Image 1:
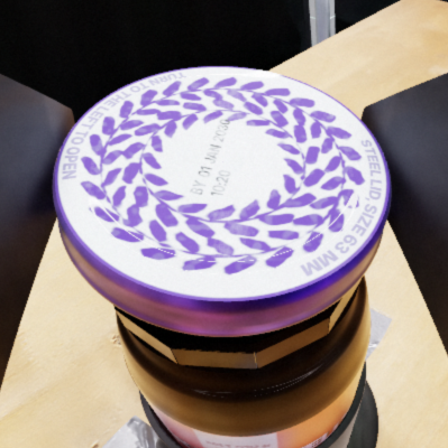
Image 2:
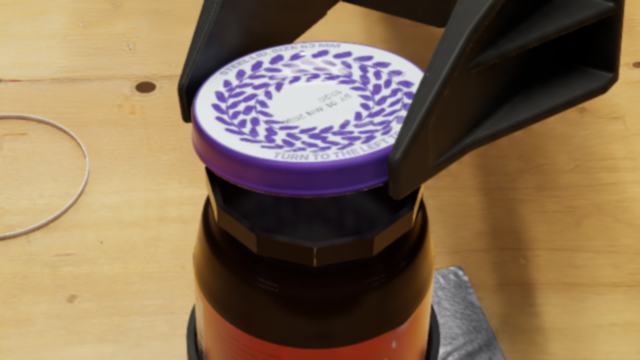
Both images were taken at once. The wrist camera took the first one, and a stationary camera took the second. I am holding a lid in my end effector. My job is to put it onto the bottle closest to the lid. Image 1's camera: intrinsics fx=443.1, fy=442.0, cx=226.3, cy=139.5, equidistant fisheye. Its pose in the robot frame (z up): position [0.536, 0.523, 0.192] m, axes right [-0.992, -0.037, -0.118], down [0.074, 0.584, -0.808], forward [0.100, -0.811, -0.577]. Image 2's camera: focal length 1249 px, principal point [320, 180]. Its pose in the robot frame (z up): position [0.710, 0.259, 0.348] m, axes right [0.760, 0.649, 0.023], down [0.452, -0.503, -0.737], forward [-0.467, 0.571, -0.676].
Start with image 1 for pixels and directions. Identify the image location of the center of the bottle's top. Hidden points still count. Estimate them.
[229, 235]
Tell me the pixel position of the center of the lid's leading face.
[221, 186]
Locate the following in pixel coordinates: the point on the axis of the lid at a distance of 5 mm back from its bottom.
[222, 168]
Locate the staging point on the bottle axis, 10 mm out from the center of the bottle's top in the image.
[224, 203]
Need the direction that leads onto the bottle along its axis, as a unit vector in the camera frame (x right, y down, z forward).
[0.12, 0.81, 0.58]
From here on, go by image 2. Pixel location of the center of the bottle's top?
[315, 169]
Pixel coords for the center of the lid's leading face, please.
[316, 127]
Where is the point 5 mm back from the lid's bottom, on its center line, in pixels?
[315, 111]
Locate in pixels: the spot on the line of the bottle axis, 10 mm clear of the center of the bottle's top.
[316, 141]
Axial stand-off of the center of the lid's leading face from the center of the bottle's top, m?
0.0149 m
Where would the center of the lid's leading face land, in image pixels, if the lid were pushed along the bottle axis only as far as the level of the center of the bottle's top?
[315, 168]
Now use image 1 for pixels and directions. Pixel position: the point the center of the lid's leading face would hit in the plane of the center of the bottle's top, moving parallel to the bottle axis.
[230, 235]
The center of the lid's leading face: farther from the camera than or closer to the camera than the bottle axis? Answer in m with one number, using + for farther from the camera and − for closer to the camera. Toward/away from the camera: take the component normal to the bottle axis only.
0.0000
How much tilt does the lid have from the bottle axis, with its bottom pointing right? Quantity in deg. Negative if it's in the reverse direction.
-8
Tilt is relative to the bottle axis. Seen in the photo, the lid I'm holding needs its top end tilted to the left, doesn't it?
Yes
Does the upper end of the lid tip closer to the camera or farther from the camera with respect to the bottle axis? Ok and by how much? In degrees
5° closer
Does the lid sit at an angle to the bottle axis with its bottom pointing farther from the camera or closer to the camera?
farther
